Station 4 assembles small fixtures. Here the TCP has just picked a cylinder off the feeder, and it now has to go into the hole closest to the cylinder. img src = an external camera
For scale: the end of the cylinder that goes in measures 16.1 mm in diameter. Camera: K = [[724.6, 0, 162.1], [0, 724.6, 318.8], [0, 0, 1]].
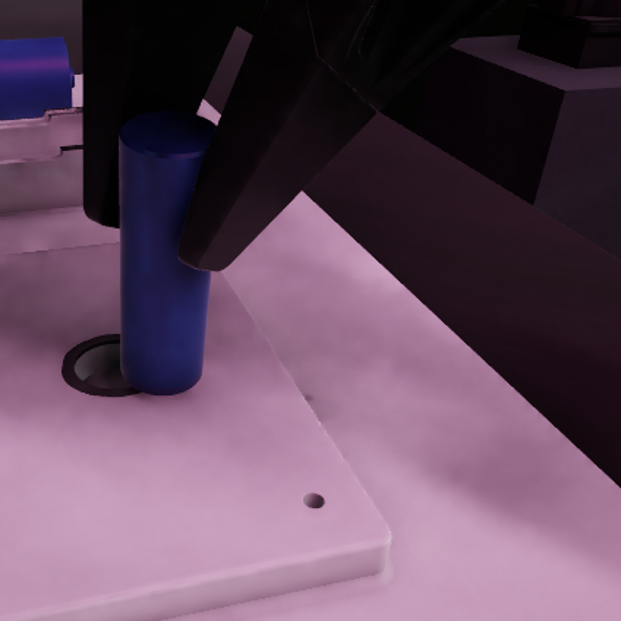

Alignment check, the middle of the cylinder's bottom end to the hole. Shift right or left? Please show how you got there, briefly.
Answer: Bottom at (161, 368), hole at (116, 363)
Gap along the axis ≈ 1.6 mm
Pushed straight in, it lands at (161, 375)
Its miss has a component of 45.1 px right
Scale that way ≈ 5.02 px/mm
Offset = 45.1 / 5.02 = 9.0 mm
Answer: Left
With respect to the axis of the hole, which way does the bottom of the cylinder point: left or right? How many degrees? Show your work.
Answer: Bottom at (161, 368)
30 mm back along its center line: (166, 239)
If it were straight, that would be at (160, 227)
The difference has a component of 5.6 px right
At about 5.82 px/mm, that's 5.6 / 5.82 = 1.0 mm
Its upper end leans asin(1.0 / 30) = 2° that way, so its bottom points left
Answer: 2° left
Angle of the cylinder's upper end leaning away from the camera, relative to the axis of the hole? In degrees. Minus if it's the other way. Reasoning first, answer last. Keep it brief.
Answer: If it were straight, the cylinder would be seen about 54° from end-on
It's seen about 46° from end-on
Its upper end leans 54 - 46 = 8° closer to the camera, so its bottom points farther from the camera
Answer: -8
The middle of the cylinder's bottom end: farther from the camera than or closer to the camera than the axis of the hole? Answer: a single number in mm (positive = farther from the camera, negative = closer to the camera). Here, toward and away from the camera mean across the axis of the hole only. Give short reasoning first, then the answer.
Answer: Bottom at (161, 368), hole at (116, 363)
Gap along the axis ≈ 1.6 mm
Pushed straight in, it lands at (161, 375)
Its miss has a component of 13.5 px closer to the camera
Scale that way ≈ 2.93 px/mm
Offset = 13.5 / 2.93 = 4.6 mm
Answer: -4.6
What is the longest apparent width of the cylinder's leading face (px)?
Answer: 82
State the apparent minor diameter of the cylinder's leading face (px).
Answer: 56
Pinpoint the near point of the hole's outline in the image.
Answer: (116, 389)
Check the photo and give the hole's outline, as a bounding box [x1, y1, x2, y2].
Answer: [73, 340, 158, 388]
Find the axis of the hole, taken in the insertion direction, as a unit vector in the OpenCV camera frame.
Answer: [0.01, 0.85, 0.53]
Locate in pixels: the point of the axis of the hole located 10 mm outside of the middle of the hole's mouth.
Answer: (114, 321)
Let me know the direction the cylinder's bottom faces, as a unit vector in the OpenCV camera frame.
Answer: [-0.03, 0.77, 0.64]
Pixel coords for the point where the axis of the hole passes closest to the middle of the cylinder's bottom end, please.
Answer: (115, 356)
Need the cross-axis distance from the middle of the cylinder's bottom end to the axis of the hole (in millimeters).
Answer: 10.1
